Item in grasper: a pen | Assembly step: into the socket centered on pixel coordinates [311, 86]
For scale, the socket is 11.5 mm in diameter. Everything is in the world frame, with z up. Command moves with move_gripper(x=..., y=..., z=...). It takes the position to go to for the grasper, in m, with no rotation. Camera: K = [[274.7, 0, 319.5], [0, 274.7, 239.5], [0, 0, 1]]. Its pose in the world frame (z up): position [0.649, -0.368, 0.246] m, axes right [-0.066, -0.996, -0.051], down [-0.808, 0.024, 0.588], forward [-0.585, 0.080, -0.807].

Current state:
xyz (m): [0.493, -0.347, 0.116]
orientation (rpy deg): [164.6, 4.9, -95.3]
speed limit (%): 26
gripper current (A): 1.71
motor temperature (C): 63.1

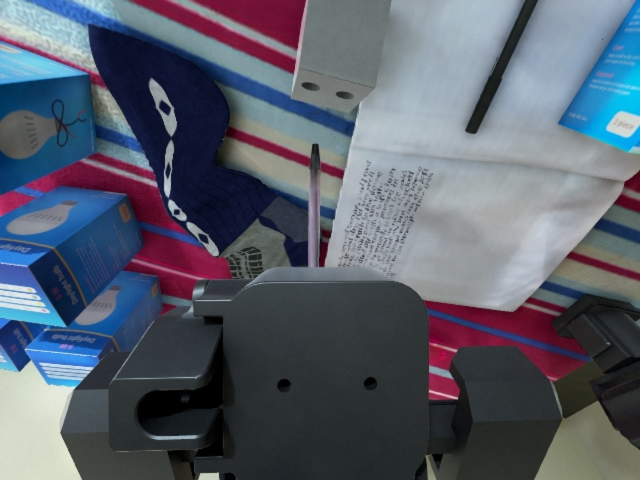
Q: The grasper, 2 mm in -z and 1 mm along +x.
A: move_gripper(x=0.494, y=-0.347, z=0.114)
